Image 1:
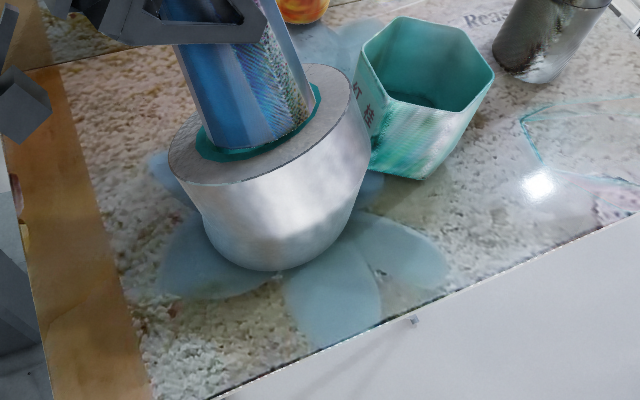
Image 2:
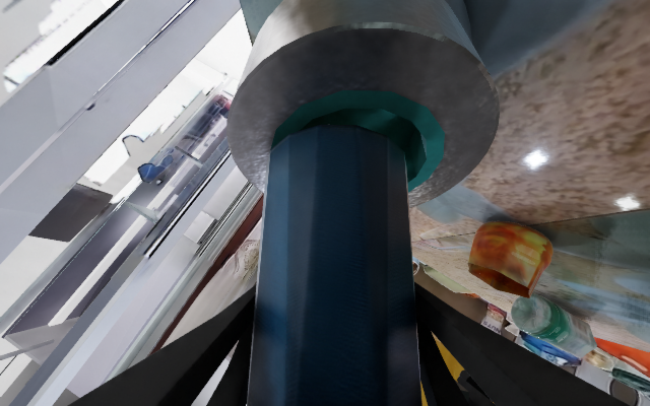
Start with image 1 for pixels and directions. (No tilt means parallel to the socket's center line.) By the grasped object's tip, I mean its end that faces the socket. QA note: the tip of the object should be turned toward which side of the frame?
Right
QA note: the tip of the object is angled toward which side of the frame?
Left
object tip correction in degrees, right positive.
3.9
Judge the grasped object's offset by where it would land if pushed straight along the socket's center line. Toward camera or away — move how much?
10.0 mm away from the camera.
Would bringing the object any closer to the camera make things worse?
Yes
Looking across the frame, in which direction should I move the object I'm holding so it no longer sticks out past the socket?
To the left.
